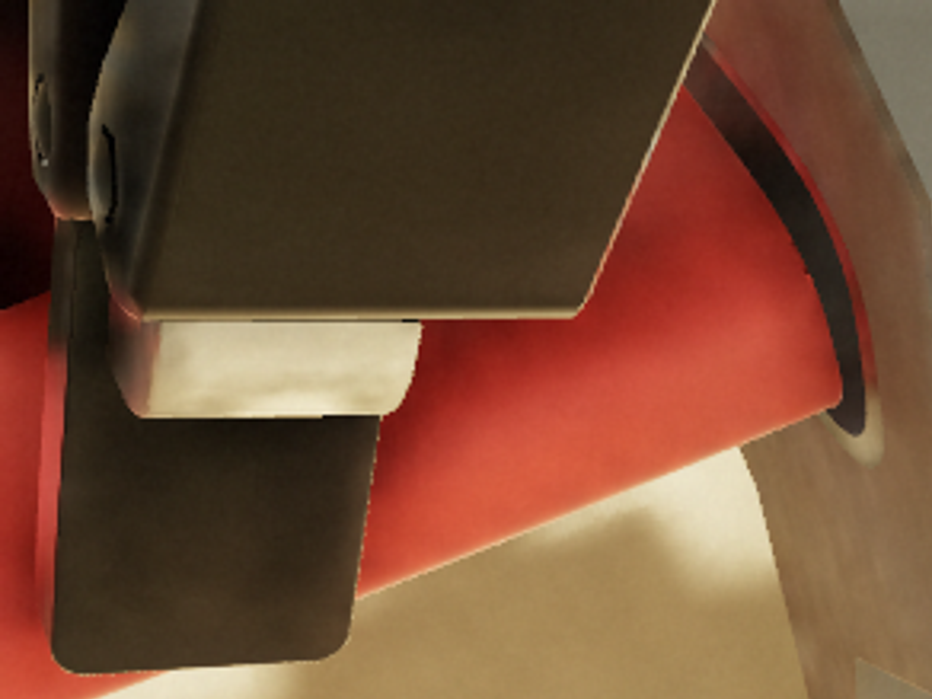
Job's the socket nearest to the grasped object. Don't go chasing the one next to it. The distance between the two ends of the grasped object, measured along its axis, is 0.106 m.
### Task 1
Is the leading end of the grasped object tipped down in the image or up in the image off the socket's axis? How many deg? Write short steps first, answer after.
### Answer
Leading end at (743, 220)
50 mm back along its center line: (173, 452)
If it were straight, that would be at (151, 400)
The difference has a component of 56.4 px down in the image
At about 12.92 px/mm, that's 56.4 / 12.92 = 4.4 mm
Its tail end leans asin(4.4 / 50) = 5° that way, so its leading end points up in the image
Answer: 5 degrees up
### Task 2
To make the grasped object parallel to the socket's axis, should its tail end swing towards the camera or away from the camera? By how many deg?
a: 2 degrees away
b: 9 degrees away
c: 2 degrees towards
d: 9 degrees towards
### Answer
c
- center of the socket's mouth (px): (754, 217)
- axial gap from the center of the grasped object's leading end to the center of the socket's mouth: 1.1 mm
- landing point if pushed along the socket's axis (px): (756, 217)
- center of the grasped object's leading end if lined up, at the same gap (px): (742, 221)
